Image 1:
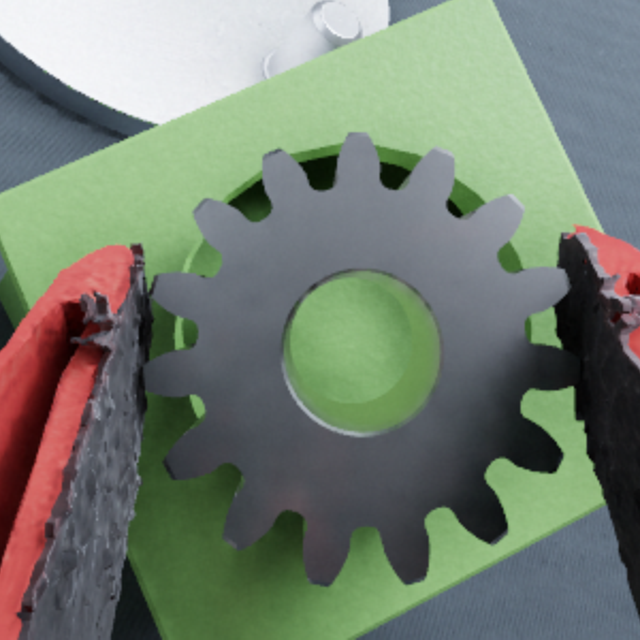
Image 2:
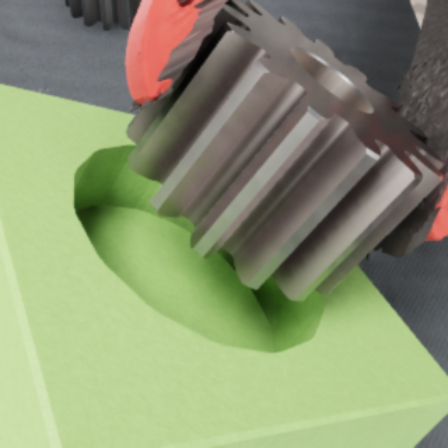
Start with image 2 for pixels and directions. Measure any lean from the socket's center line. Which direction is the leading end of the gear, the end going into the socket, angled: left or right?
left

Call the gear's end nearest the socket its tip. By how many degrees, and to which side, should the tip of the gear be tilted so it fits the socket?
5° to the right

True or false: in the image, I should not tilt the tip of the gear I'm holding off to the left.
True

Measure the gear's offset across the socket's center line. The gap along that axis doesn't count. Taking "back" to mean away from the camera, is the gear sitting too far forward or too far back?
too far back

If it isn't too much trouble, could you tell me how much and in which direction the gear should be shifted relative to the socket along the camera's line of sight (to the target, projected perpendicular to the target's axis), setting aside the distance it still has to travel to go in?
2.3 mm toward the camera

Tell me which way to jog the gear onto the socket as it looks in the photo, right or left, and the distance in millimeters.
Left, 0.8 millimeters
